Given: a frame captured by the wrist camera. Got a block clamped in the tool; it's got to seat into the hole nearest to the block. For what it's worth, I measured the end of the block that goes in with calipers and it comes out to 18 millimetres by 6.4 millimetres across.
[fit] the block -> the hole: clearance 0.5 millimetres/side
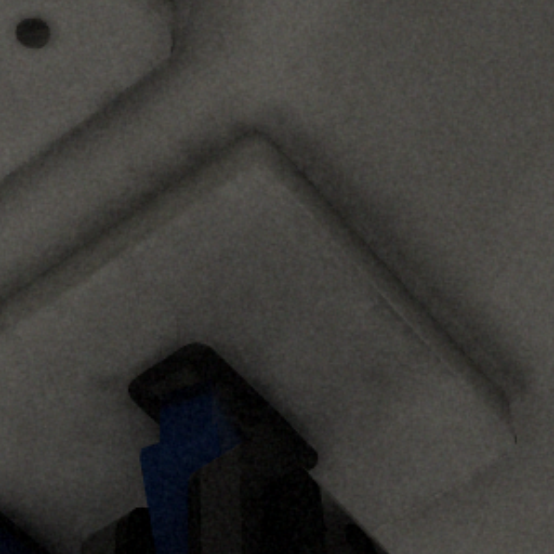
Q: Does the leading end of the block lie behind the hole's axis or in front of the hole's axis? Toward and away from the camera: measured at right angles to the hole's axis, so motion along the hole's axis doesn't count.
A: behind
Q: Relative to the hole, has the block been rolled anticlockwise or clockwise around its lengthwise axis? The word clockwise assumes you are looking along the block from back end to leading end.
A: clockwise
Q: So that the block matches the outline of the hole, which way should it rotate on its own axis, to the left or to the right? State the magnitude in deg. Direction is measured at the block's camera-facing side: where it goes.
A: 14° left
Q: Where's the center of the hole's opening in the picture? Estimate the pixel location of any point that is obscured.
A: [225, 425]
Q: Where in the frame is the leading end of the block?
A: [218, 440]
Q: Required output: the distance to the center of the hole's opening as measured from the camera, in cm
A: 19.8 cm
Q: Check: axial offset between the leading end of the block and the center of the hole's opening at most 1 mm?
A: yes
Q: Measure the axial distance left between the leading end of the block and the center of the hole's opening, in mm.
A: 0
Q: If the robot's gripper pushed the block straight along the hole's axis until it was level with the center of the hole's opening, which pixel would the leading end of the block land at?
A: [218, 438]
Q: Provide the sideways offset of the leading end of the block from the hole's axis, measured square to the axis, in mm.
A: 2
